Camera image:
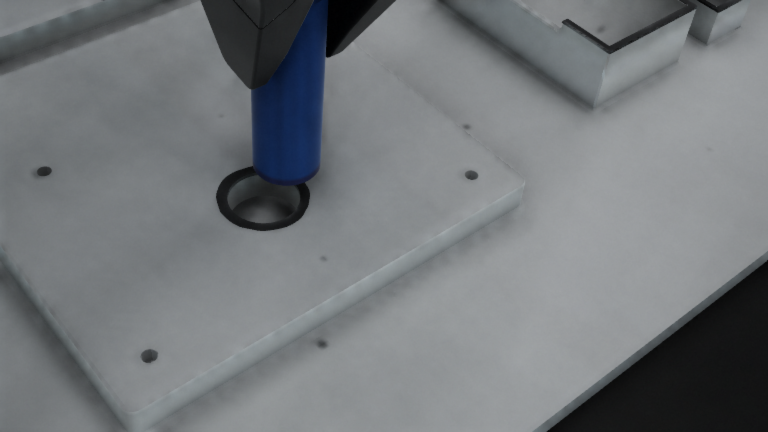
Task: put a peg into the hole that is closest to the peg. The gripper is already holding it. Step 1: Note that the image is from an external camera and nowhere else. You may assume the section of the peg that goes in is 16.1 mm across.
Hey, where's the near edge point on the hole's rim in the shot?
(264,223)
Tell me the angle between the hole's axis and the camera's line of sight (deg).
45°
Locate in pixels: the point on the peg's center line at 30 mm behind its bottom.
(287,62)
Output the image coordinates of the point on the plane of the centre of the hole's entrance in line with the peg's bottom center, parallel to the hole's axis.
(286,179)
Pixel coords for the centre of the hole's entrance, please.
(264,196)
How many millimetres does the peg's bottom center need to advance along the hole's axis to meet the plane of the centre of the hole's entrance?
5.3 mm
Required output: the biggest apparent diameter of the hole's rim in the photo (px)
73 px
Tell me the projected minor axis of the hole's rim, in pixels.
51 px
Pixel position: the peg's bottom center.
(286,163)
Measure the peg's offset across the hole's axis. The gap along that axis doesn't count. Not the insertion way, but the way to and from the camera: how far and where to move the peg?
5.8 mm closer to the camera
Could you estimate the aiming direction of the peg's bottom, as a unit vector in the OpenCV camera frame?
[-0.08, 0.68, 0.72]
